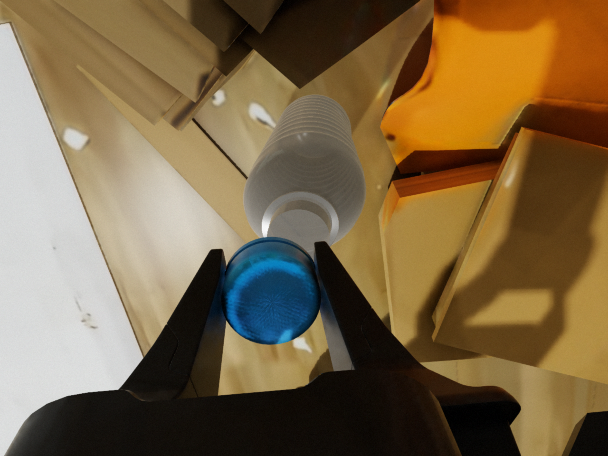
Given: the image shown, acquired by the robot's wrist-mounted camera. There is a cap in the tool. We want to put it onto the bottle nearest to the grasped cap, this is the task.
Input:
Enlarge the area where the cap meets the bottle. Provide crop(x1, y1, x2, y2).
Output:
crop(160, 160, 380, 380)
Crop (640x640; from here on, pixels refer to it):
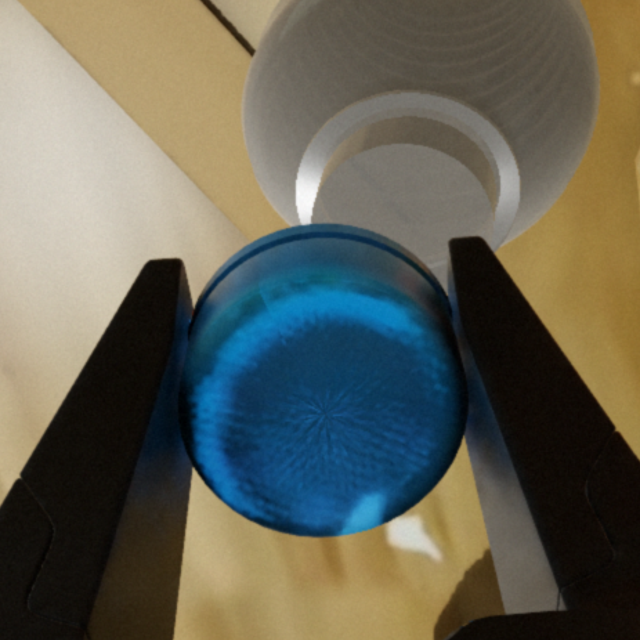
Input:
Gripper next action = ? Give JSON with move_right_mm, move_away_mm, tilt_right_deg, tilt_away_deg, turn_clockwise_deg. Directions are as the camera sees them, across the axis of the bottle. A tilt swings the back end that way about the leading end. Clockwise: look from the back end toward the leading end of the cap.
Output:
{"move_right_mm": 8.7, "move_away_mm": 2.6, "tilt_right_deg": -4, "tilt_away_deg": 9, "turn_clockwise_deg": 0}
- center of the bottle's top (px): (402, 226)
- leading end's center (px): (323, 353)
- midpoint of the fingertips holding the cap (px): (304, 277)
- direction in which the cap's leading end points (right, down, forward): [-0.08, -0.29, 0.95]
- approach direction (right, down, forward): [0.01, -0.44, 0.90]
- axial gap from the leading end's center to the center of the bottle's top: 38.9 mm
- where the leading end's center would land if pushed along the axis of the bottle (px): (343, 205)
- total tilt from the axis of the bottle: 10 degrees
